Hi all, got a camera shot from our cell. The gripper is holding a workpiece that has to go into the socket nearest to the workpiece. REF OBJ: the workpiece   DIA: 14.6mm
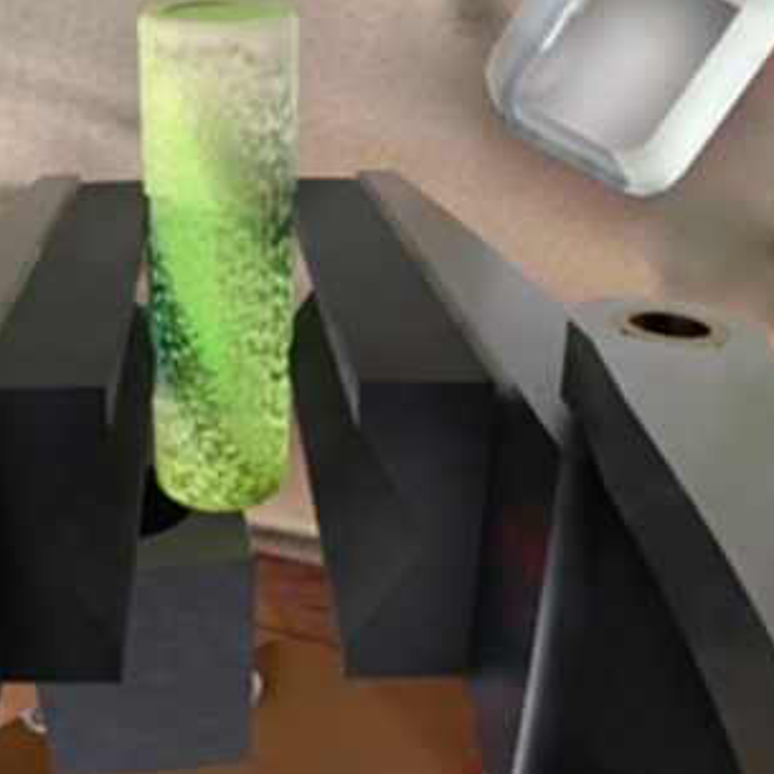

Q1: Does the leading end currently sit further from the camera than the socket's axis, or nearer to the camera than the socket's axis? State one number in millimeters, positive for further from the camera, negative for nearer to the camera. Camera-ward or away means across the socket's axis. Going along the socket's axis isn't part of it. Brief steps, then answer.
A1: Leading end at [222, 476], socket at [129, 488]
Gap along the axis ≈ 6.7 mm
Pushed straight in, it lands at [222, 518]
Its miss has a component of 33.9 px nearer to the camera
Scale that way ≈ 5.85 px/mm
Offset = 33.9 / 5.85 = 5.8 mm
Answer: -5.8
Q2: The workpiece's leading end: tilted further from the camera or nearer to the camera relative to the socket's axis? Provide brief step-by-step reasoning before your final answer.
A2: Leading end at [222, 476]
50 mm back along its center line: [218, 31]
If it were straight, that would be at [219, 54]
The difference has a component of 28.3 px further from the camera
At about 3.94 px/mm, that's 28.3 / 3.94 = 7.2 mm
Its back end leans asin(7.2 / 50) = 8° that way, so its leading end points nearer to the camera
Answer: nearer
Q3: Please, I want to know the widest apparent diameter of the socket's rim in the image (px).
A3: 141 px
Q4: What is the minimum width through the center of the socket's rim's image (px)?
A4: 96 px
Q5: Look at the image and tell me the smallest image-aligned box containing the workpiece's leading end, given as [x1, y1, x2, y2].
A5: [156, 440, 288, 515]
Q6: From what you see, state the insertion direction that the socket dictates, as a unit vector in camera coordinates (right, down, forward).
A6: [0.02, 0.72, 0.69]
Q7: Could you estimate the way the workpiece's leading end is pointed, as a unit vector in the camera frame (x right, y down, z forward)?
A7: [0.02, 0.81, 0.58]
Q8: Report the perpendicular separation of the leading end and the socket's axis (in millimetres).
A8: 12.2 mm
